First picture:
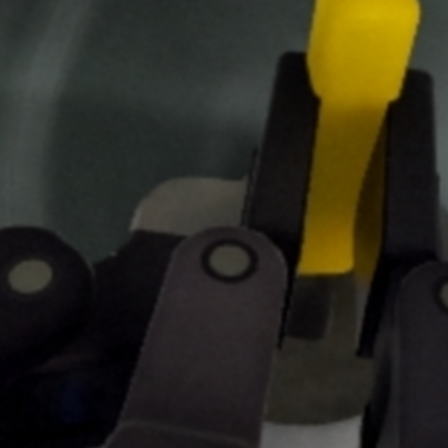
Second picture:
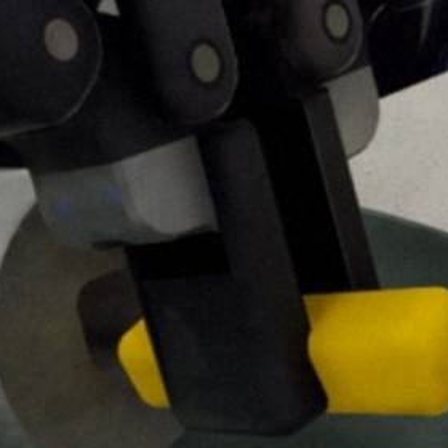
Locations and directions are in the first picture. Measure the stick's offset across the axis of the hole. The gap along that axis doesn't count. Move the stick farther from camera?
No
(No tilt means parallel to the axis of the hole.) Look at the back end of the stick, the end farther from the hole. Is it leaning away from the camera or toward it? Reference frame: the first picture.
Toward it
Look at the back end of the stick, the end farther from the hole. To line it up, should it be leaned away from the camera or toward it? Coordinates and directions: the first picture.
Away
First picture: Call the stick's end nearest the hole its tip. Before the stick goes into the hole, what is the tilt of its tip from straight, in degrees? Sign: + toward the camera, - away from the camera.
-4°
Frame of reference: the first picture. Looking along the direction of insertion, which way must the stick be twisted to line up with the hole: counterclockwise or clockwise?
clockwise
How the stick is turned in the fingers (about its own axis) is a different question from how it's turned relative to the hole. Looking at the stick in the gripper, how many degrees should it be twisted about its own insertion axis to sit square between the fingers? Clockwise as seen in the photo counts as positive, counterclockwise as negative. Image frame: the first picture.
14°
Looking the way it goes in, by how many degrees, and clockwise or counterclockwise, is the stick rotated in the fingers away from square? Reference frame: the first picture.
It's rotated 14° counterclockwise away from square.
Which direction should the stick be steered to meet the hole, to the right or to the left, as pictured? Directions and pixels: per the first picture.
It should be steered to the left.
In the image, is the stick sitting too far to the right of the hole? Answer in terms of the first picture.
Yes
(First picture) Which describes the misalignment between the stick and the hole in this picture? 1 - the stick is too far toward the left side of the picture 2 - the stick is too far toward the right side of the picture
2
